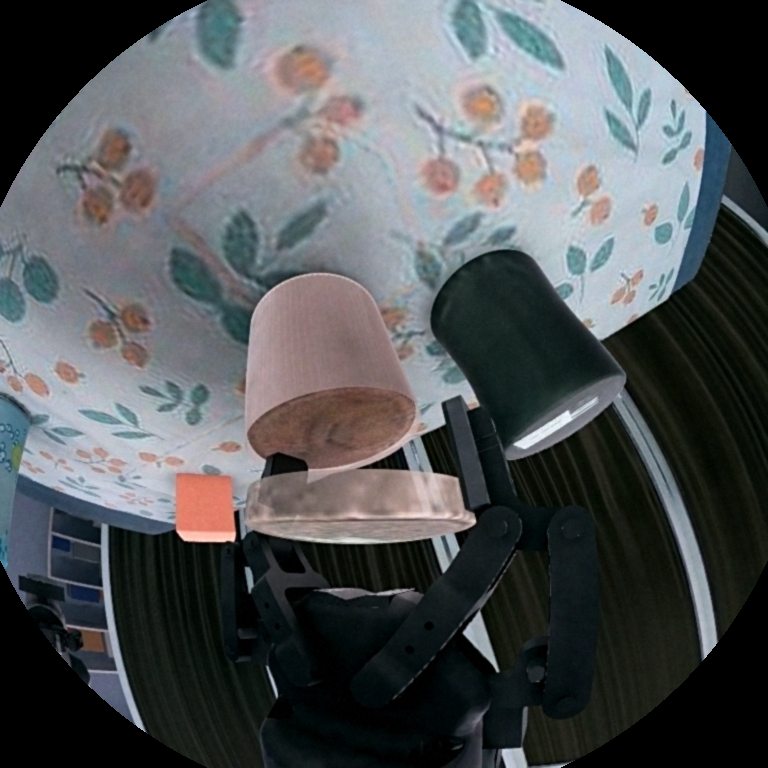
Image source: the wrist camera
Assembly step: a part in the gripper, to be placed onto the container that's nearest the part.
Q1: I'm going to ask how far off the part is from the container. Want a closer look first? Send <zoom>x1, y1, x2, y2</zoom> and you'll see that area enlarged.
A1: <zoom>200, 260, 580, 640</zoom>
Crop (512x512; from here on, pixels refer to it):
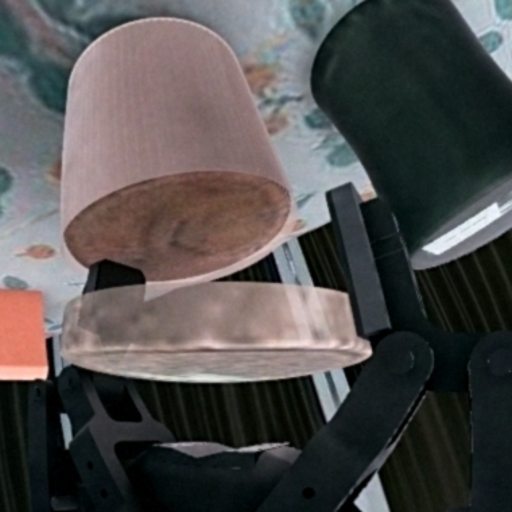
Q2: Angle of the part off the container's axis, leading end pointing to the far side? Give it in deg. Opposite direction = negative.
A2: -1
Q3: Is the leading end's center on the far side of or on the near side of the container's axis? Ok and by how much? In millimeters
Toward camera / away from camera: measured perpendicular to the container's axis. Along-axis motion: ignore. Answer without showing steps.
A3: Near side, 7.6 mm
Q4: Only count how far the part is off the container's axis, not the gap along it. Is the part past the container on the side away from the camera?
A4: No
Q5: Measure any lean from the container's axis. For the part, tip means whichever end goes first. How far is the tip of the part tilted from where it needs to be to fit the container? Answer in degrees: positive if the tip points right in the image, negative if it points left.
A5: +12°
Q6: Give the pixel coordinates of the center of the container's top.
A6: (181, 238)
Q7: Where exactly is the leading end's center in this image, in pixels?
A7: (215, 328)
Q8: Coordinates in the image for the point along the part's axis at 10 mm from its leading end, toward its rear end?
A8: (216, 364)
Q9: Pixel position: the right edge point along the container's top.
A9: (290, 215)
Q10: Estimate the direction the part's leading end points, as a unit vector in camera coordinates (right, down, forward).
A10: [-0.04, -0.81, 0.58]
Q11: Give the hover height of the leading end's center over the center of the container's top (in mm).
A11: 33.4 mm
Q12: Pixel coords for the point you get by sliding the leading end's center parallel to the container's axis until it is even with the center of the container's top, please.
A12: (191, 224)
